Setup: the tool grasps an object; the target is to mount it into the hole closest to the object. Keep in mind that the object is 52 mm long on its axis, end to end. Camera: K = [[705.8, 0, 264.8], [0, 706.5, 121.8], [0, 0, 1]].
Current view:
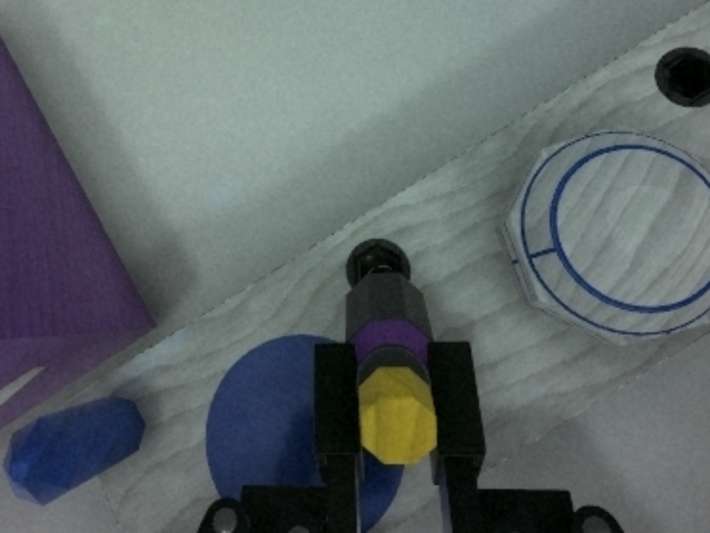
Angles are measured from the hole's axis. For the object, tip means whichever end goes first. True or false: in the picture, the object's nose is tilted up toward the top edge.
True
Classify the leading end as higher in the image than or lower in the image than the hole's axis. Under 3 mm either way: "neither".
neither
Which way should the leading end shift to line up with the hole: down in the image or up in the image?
Up
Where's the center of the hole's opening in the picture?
(378, 270)
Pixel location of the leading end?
(381, 278)
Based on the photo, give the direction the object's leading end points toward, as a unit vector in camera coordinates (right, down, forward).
[0.12, -0.18, 0.98]
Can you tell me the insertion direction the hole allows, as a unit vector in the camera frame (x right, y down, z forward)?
[0.15, 0.25, 0.96]
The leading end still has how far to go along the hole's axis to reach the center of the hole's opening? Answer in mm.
Can't tell exactly from nearly end-on: roughly 2 to 19 mm. A side view would help.
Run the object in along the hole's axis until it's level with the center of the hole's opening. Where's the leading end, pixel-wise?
(381, 280)
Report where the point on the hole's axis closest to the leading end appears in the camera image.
(378, 268)
